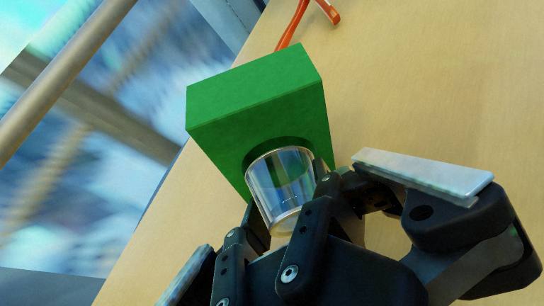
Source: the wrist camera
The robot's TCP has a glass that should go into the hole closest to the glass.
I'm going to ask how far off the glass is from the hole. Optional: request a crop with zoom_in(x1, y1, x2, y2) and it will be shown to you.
zoom_in(210, 120, 350, 260)
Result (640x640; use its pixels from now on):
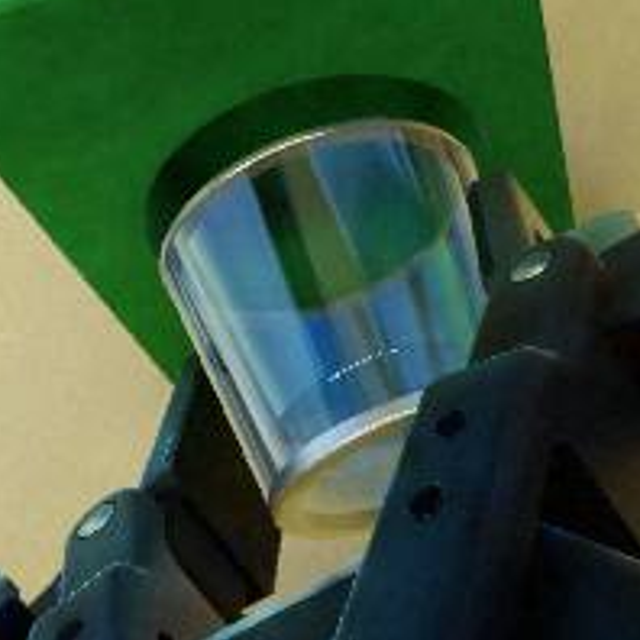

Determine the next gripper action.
Swing the glass's back end 5° to the left and 3° toward the viewer, pivoting on its leading end. Then push it straight in.
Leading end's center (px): [320, 227]
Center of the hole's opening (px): [320, 200]
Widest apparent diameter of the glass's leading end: 331 px
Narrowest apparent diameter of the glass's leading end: 176 px
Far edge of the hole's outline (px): [345, 291]
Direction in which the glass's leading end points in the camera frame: [-0.29, -0.75, 0.59]
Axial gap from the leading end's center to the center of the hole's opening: 4.7 mm
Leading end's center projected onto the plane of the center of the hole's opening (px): [313, 203]
